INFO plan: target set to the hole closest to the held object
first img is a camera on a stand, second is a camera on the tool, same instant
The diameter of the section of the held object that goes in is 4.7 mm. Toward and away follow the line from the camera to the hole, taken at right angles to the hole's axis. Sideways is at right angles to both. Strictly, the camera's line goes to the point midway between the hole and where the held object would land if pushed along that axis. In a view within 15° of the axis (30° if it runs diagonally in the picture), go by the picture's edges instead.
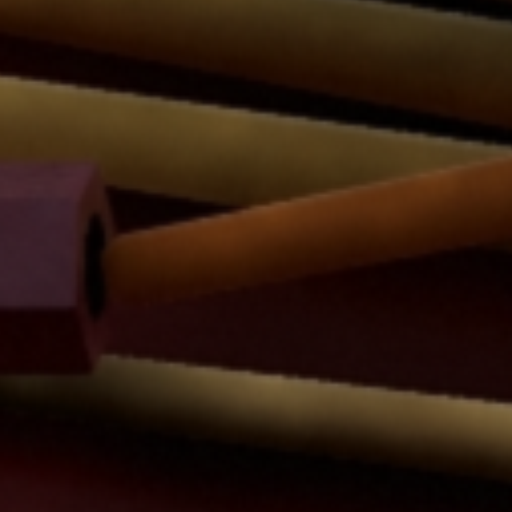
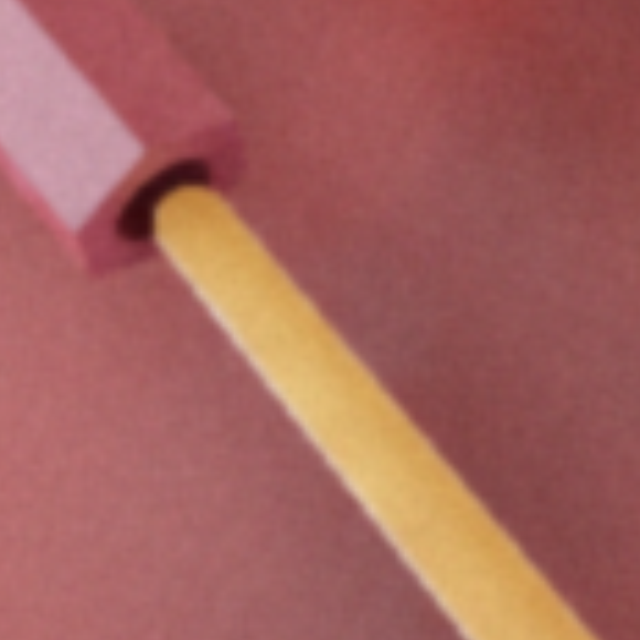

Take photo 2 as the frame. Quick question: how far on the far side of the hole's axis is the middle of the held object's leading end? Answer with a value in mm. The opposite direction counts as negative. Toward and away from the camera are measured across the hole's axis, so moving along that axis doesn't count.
+0.5
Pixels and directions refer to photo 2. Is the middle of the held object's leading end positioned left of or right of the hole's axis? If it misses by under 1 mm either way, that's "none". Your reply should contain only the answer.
none
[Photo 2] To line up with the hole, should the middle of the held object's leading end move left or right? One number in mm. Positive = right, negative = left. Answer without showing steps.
-0.4
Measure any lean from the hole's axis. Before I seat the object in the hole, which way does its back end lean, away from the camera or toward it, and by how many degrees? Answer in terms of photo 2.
Toward the camera, by 11 degrees.
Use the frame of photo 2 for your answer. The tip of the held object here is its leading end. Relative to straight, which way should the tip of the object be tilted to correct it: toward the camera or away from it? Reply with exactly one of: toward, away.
toward
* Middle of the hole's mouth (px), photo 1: (95, 267)
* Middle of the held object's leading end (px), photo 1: (108, 274)
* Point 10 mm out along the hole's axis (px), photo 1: (265, 266)
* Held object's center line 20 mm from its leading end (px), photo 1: (442, 210)
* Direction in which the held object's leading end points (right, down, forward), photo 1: [-0.95, 0.19, 0.26]
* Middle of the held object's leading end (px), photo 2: (178, 206)
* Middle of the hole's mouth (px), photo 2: (163, 200)
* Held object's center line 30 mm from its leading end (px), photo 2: (490, 590)
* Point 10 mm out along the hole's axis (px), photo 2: (272, 328)
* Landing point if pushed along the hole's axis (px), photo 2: (171, 198)
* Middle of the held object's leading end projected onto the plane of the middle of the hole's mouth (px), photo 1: (97, 274)
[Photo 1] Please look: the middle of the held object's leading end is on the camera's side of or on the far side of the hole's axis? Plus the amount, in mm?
Far side, 0.4 mm
